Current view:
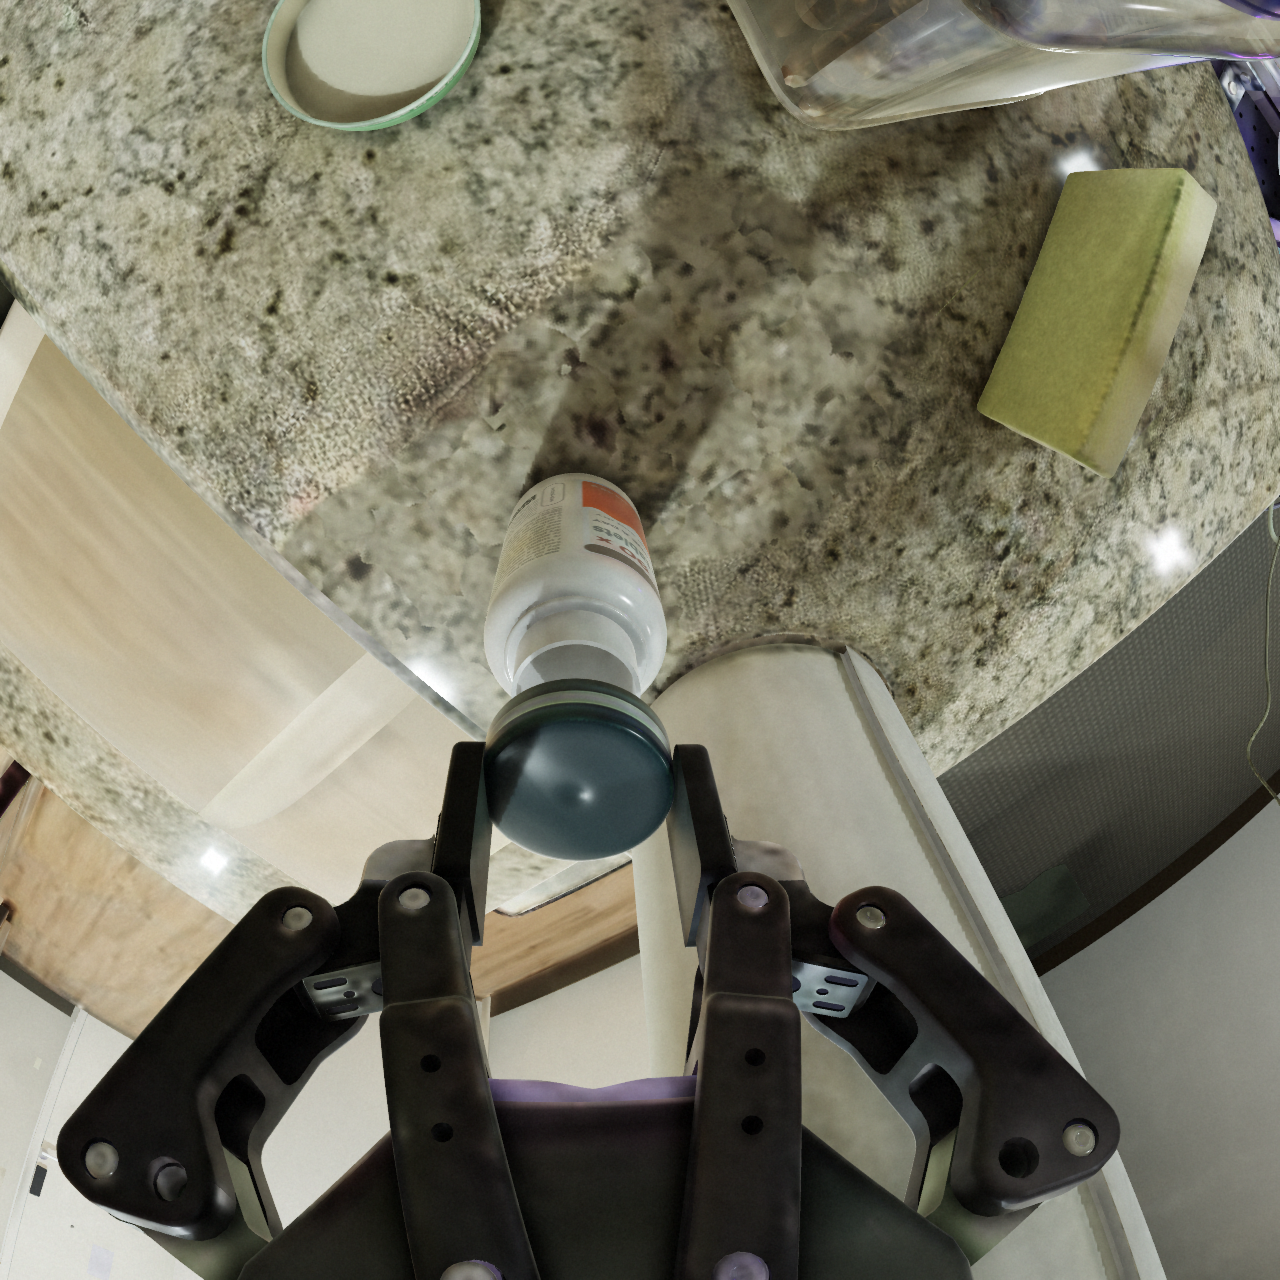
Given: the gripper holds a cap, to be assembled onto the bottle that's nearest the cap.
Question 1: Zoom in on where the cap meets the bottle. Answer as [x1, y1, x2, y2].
[420, 590, 690, 860]
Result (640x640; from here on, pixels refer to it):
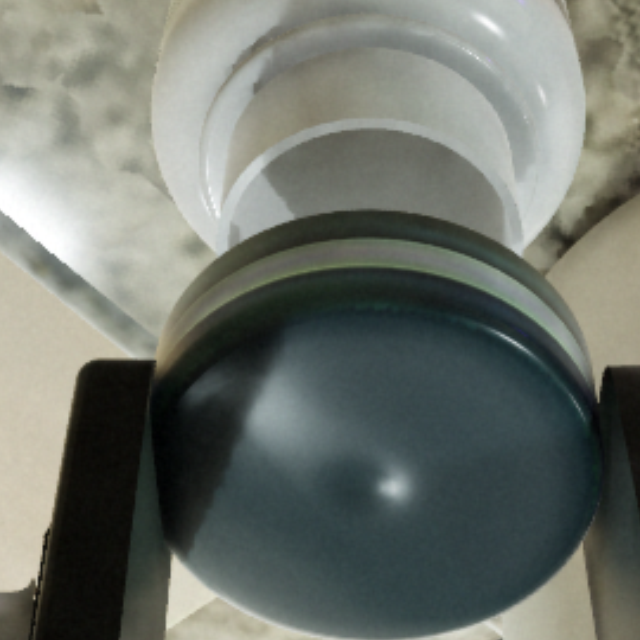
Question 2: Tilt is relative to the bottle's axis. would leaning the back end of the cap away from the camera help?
yes
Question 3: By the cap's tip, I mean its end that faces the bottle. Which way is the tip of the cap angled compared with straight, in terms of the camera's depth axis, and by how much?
Away from the camera, 3.6°
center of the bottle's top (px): [369, 249]
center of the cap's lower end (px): [373, 394]
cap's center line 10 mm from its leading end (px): [371, 464]
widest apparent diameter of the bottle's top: 308 px
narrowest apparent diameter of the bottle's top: 249 px
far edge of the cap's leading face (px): [376, 553]
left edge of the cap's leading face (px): [154, 391]
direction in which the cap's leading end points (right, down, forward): [-0.06, -0.46, 0.88]
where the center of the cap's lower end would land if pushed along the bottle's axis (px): [370, 251]
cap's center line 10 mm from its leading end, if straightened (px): [374, 470]
